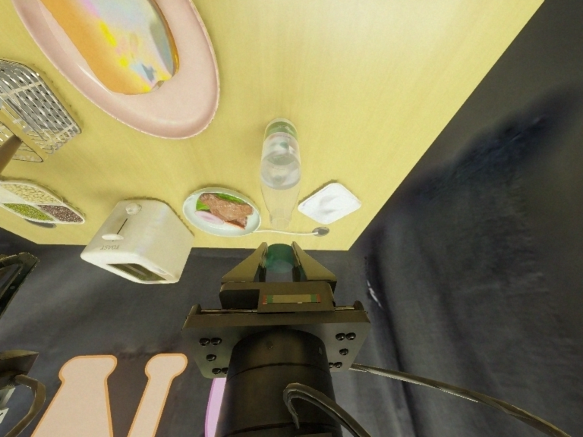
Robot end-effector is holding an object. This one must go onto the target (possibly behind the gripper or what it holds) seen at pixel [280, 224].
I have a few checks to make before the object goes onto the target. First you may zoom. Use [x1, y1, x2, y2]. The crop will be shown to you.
[230, 180, 330, 280]
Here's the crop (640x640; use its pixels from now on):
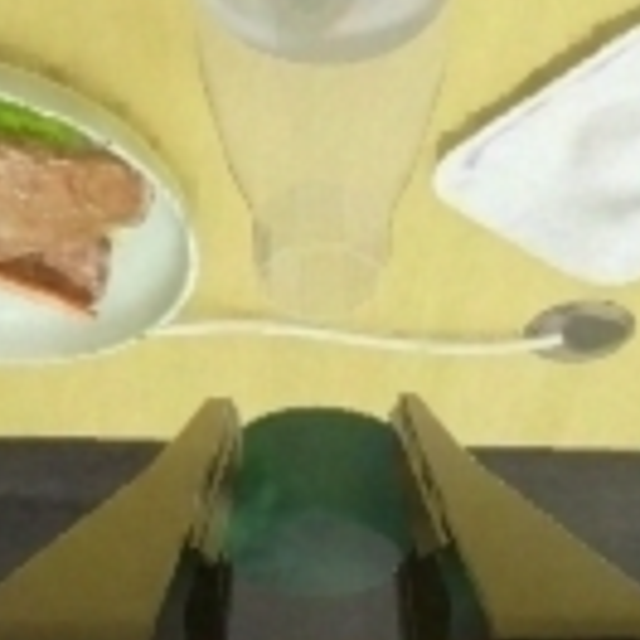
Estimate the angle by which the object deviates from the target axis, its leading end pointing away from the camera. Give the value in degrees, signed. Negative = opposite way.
4
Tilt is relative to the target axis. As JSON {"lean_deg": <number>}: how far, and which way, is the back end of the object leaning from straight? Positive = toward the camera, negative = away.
{"lean_deg": 4}
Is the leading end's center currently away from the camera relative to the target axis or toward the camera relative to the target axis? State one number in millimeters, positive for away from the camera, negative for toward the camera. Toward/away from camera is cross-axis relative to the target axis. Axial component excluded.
5.4
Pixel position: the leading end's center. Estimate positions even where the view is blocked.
[318, 457]
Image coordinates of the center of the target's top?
[321, 283]
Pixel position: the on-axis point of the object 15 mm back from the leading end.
[316, 539]
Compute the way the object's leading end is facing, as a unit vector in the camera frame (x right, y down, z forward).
[-0.02, -0.75, 0.66]
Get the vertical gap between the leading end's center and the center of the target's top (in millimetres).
32.5 mm
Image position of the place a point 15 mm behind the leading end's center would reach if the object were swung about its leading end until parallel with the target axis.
[317, 542]
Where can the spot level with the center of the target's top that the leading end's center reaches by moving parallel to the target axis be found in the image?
[320, 299]
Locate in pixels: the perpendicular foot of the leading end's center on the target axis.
[319, 442]
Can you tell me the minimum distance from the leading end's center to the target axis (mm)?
5.4 mm
